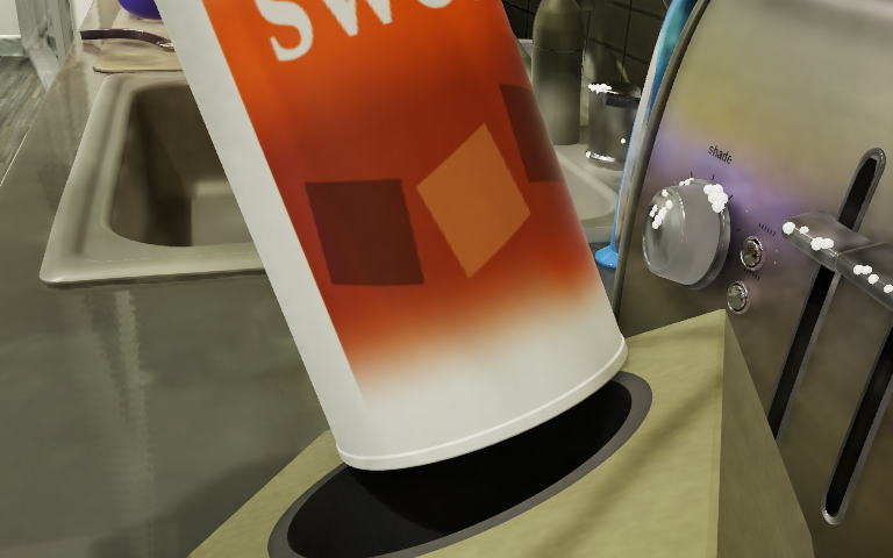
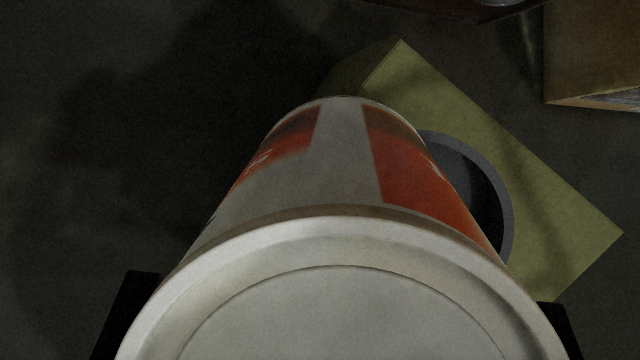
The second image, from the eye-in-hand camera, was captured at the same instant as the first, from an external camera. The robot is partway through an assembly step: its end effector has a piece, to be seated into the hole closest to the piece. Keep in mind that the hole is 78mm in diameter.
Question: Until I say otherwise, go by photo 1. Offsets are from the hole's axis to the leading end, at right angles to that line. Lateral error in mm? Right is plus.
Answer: 10.7 mm
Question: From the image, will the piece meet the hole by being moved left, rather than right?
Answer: Yes
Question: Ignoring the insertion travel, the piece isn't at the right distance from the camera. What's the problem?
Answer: It's too far from the camera.
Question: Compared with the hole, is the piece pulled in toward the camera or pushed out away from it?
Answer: Pushed out
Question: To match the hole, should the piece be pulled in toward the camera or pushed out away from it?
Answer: Pulled in
